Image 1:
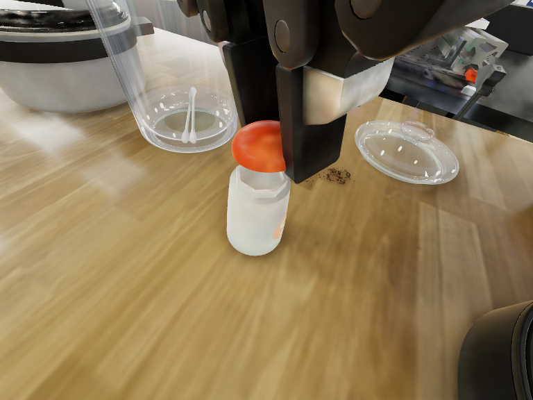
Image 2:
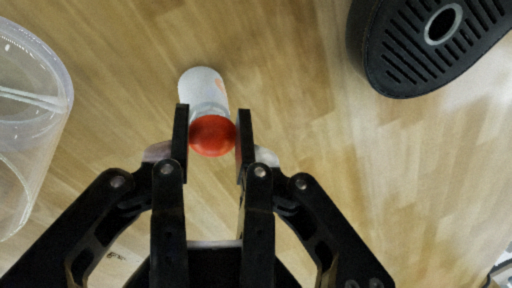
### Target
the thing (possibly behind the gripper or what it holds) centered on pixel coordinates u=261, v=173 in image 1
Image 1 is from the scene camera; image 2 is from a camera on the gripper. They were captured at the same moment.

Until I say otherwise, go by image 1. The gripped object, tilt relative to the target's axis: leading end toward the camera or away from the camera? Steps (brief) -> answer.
If it were straight, the gripped object would be seen about 54° from end-on
It's seen about 58° from end-on
Its back end leans 58 - 54 = 4° away from the camera, so its leading end points toward the camera
Answer: toward
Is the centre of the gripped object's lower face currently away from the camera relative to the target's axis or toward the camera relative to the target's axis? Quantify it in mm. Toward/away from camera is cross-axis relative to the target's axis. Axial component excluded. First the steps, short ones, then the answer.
Image 1: leading end at [268, 151], target at [261, 173]
Image 2: leading end at [212, 134], target at [209, 124]
Let g be the gap along the axis, d the offset away from image 1's camera, and s the offset to the right in image 1
s ≈ 1.6 mm
In image 1 it looks 9.2 mm out along the axis: 0.74 g + 0.67 d - 0.01 s = 9.2
In image 2 it looks 5.8 mm out along the axis: 0.6 g - 0.61 d - 0.53 s = 5.8
Solving: g = 11.8 mm, d = 0.7 mm
Answer: away, 0.7 mm
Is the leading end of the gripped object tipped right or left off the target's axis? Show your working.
Leading end at [268, 151]
10 mm back along its center line: [268, 128]
If it were straight, that would be at [271, 129]
The difference has a component of 2.7 px left
At about 2.68 px/mm, that's 2.7 / 2.68 = 1.0 mm
Its back end leans asin(1.0 / 10) = 6° that way, so its leading end points right
Answer: right
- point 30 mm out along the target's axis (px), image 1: [269, 108]
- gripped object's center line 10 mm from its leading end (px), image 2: [212, 145]
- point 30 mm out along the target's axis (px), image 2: [216, 156]
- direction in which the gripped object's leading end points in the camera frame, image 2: [-0.13, -0.66, 0.74]
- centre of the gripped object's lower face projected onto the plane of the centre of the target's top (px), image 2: [210, 122]
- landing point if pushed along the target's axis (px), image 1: [265, 173]
